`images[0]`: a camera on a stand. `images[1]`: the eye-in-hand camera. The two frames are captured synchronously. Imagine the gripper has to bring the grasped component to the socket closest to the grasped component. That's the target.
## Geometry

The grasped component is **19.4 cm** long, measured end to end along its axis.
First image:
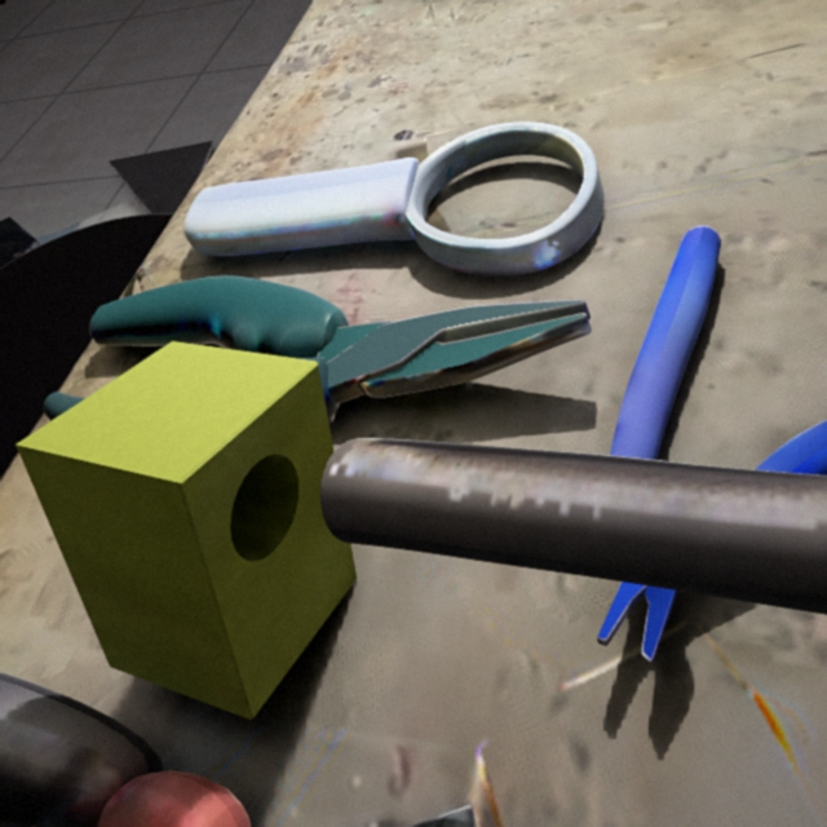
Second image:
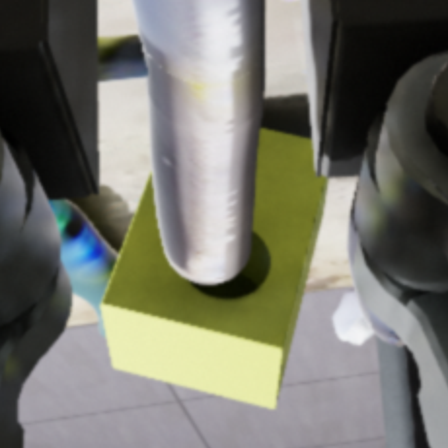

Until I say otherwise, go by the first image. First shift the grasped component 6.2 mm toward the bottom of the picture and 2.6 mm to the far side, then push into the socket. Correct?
Not yet. Swing the grasped component's back end 5° toward the bottom of the picture and 7° to the far side, pivoting on its leading end. Then make that move, and slide it straight in.

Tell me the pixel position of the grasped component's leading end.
(351, 490)

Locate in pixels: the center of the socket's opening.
(266, 507)

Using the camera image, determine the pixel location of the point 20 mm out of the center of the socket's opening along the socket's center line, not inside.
(363, 530)

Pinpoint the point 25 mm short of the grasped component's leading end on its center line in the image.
(484, 503)

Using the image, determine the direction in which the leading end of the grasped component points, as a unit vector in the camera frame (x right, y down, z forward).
[-0.86, -0.03, 0.51]

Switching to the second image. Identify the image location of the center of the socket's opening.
(225, 259)

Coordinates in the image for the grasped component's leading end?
(207, 244)

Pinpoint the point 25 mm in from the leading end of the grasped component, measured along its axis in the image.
(205, 200)

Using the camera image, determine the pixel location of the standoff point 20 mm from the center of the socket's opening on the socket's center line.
(226, 215)

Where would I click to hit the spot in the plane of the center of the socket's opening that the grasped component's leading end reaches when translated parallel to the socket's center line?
(208, 281)

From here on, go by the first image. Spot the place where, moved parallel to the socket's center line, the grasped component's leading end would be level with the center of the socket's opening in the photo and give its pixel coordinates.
(267, 472)

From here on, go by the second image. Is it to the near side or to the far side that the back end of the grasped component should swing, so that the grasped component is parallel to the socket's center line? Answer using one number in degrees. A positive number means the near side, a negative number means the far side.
-9

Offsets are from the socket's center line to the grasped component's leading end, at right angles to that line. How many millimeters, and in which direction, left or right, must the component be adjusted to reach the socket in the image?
3.9 mm, right
